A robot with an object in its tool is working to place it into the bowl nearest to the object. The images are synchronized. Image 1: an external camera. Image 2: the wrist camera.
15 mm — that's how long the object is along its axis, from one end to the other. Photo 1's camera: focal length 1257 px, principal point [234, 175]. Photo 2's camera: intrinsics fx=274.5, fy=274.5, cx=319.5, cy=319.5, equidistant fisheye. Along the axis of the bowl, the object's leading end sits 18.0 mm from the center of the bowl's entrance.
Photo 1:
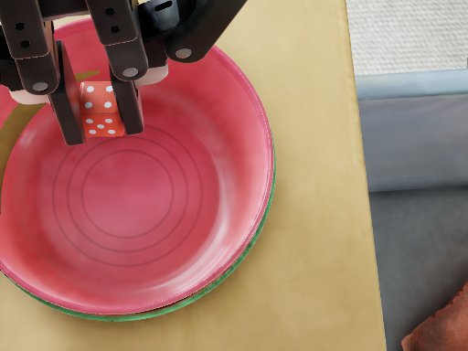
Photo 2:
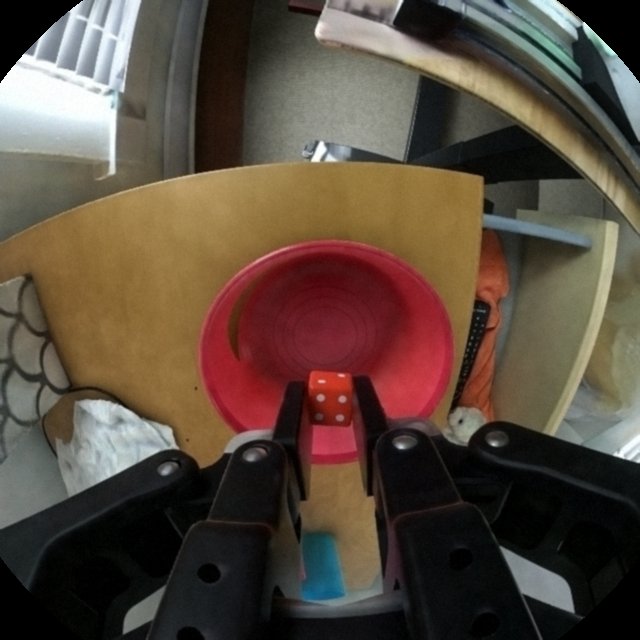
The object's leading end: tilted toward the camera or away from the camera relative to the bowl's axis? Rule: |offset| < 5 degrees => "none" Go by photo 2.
away
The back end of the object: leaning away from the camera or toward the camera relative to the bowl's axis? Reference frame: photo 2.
toward
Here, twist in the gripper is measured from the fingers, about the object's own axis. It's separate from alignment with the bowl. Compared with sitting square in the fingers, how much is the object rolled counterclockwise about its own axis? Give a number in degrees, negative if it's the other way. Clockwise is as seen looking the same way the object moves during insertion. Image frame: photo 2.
-10
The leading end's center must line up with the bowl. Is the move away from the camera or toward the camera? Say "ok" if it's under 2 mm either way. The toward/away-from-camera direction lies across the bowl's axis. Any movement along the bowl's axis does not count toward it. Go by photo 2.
away
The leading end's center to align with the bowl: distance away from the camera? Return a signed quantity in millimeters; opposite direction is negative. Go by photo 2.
8.3
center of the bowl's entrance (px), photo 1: [115, 157]
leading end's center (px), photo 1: [105, 120]
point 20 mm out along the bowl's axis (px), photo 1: [109, 139]
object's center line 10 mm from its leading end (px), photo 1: [101, 105]
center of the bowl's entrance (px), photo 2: [330, 380]
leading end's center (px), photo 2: [329, 389]
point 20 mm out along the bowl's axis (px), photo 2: [333, 409]
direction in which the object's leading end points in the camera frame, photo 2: [0.01, -0.15, 0.99]
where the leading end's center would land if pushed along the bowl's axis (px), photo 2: [327, 364]
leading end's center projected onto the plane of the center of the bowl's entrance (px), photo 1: [111, 137]
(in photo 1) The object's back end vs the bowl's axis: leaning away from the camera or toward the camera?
away
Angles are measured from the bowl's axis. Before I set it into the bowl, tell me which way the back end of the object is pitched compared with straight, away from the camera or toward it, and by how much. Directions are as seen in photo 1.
Away from the camera by 13°
